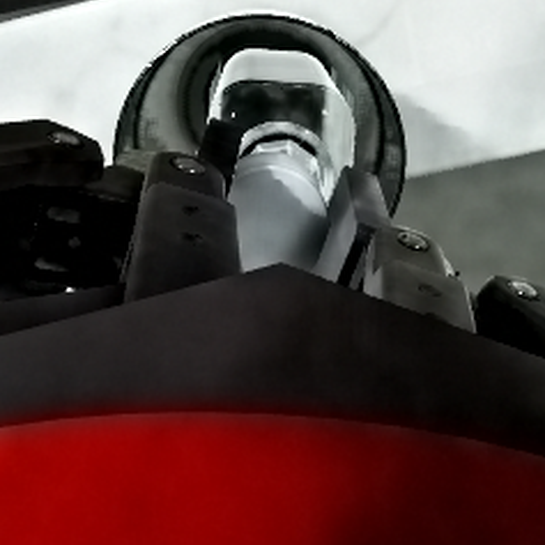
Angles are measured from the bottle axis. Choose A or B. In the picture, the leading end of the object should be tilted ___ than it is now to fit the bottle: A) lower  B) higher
B
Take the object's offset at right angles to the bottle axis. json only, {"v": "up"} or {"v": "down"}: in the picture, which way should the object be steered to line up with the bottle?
{"v": "up"}
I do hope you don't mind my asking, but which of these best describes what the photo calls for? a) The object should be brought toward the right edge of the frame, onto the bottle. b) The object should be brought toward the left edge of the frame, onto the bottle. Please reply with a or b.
a
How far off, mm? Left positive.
3 mm
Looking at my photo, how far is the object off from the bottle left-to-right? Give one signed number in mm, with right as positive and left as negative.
-3 mm
